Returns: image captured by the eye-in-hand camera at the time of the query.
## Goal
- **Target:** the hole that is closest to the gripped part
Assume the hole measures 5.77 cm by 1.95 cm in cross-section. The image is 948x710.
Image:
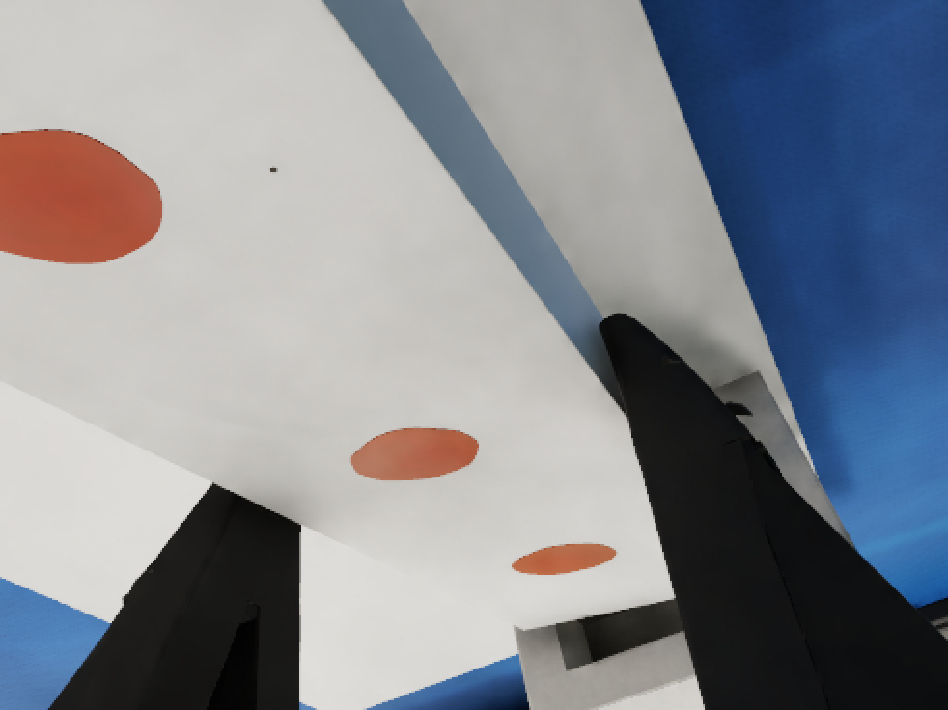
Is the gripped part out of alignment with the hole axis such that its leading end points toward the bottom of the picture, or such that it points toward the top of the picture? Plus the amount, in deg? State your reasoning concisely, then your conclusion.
Leading end at (624, 573)
50 mm back along its center line: (555, 515)
If it were straight, that would be at (549, 485)
The difference has a component of 30.4 px toward the bottom of the picture
At about 4.75 px/mm, that's 30.4 / 4.75 = 6.4 mm
Its tail end leans asin(6.4 / 50) = 7° that way, so its leading end points toward the top of the picture
Answer: up, 7°
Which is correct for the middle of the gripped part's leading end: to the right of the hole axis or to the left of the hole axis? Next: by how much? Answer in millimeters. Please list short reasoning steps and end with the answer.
Leading end at (624, 573), hole at (665, 592)
Gap along the axis ≈ 7.3 mm
Pushed straight in, it lands at (633, 583)
Its miss has a component of 30.3 px left
Scale that way ≈ 4.06 px/mm
Offset = 30.3 / 4.06 = 7.5 mm
Answer: left, 7.5 mm
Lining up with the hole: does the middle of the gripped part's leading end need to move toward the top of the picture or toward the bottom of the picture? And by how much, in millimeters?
down, 3.3 mm
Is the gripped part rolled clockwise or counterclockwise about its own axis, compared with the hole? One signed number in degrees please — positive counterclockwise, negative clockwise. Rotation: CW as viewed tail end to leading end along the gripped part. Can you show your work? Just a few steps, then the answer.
Across its leading end, its midline runs from (520, 596) to (737, 547)
Matched to the hole, that would run from (522, 610) to (732, 533)
So it's rolled about 7° clockwise
Answer: -7
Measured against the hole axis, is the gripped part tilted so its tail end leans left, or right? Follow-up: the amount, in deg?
right, 1°
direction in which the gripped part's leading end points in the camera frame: [0.43, 0.51, 0.75]
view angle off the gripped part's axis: 19°
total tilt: 7°
